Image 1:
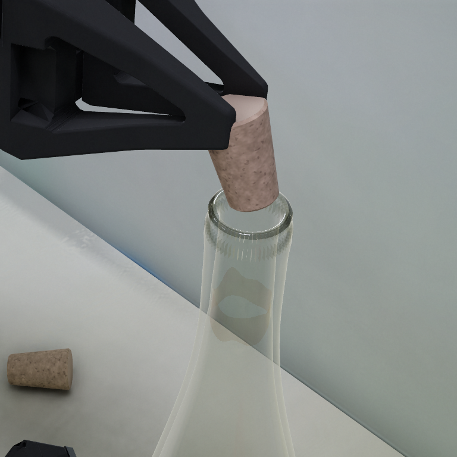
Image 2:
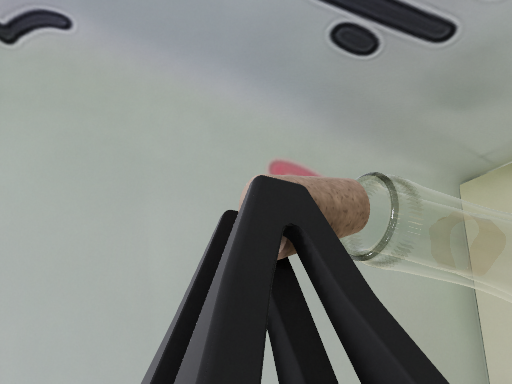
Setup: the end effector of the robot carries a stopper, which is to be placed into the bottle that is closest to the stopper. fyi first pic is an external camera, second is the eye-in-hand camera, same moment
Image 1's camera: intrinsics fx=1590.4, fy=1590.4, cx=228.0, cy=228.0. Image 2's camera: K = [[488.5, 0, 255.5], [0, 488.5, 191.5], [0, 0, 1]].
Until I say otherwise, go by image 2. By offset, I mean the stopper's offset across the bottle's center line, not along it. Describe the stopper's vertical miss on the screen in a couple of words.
Too far up
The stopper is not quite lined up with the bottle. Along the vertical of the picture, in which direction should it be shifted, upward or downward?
Downward
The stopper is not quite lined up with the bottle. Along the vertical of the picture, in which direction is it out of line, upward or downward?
Upward
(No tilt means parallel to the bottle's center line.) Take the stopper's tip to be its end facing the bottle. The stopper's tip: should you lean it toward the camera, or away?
toward
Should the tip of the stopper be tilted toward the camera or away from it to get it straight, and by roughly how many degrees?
Toward the camera, 12°
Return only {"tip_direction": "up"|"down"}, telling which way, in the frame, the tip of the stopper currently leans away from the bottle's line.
{"tip_direction": "up"}
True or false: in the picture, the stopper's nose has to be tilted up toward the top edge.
False
